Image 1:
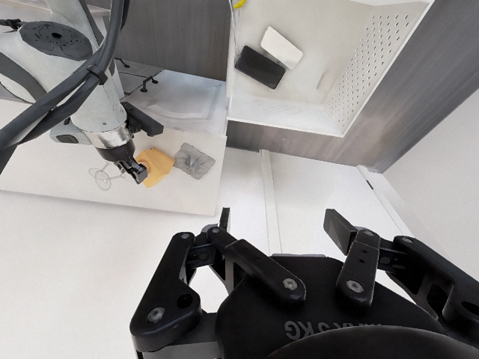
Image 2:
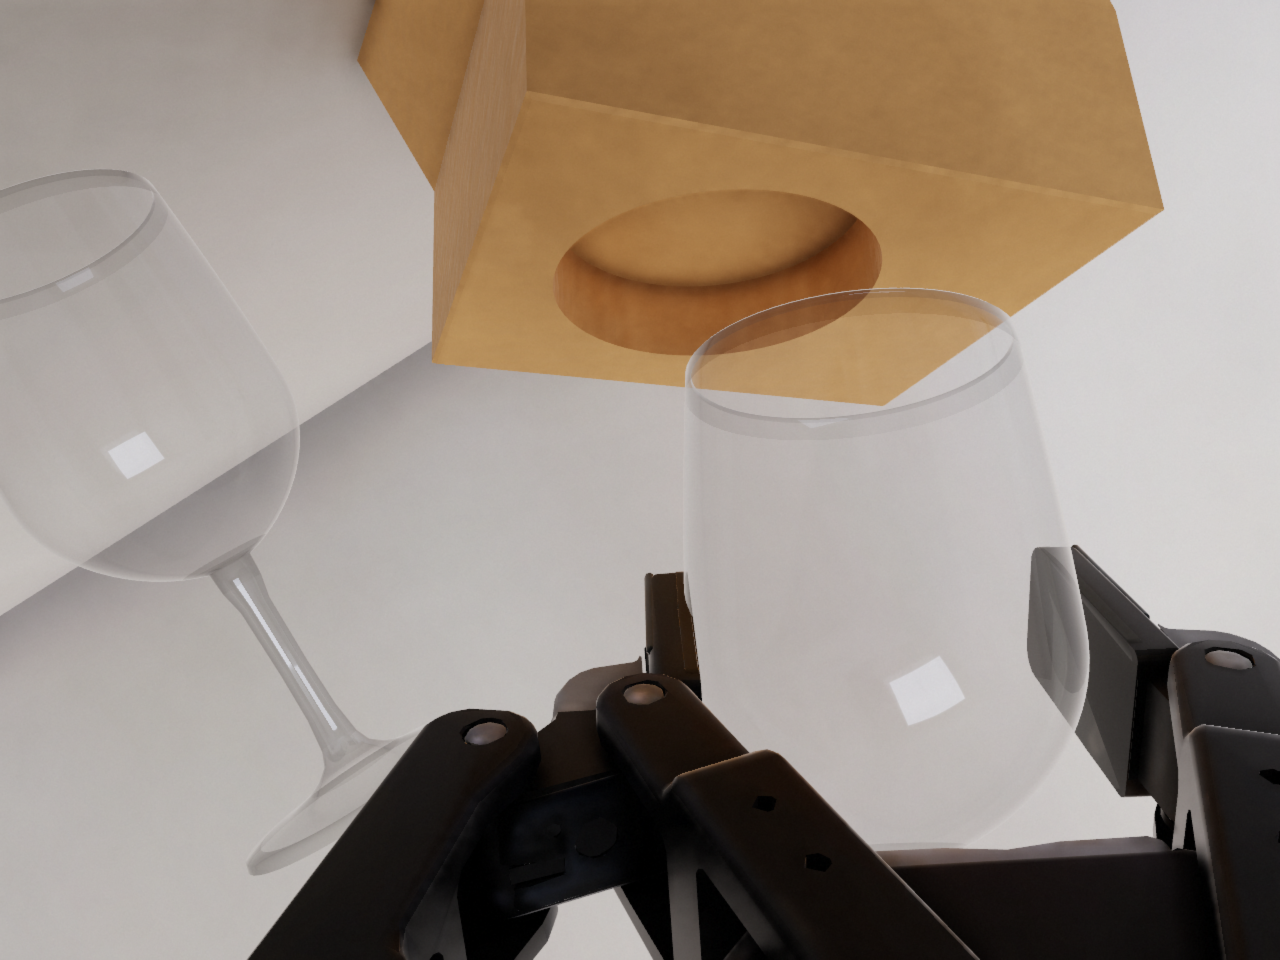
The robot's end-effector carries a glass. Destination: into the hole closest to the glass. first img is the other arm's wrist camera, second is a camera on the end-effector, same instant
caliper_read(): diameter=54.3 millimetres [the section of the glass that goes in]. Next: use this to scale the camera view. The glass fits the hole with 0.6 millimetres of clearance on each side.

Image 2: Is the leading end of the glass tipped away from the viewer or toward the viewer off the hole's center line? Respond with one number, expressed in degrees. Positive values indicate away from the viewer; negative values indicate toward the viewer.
-1.6
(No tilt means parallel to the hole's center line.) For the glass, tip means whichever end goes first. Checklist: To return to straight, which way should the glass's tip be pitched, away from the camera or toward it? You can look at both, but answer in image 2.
The tip should be pitched 1.6° away from the camera.
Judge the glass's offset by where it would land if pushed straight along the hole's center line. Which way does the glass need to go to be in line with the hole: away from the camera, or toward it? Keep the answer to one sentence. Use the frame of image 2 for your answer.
It needs to go away from the camera.
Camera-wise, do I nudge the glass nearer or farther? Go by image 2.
farther
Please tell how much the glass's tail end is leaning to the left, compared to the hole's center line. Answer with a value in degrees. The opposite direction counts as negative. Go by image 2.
0.5
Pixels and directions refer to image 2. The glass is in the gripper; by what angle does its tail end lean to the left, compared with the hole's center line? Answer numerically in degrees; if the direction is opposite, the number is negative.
0.5
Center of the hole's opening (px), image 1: (143, 167)
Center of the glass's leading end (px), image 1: (144, 170)
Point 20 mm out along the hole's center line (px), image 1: (138, 168)
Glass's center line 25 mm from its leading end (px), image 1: (137, 172)
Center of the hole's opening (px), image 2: (716, 284)
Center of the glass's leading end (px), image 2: (846, 361)
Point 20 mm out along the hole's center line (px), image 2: (725, 393)
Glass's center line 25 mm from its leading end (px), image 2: (863, 512)
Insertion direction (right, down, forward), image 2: [-0.05, -0.95, 0.32]
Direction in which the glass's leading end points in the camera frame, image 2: [-0.05, -0.96, 0.29]
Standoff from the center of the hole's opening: 17.6 mm
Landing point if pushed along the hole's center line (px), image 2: (834, 265)
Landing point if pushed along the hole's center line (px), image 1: (148, 169)
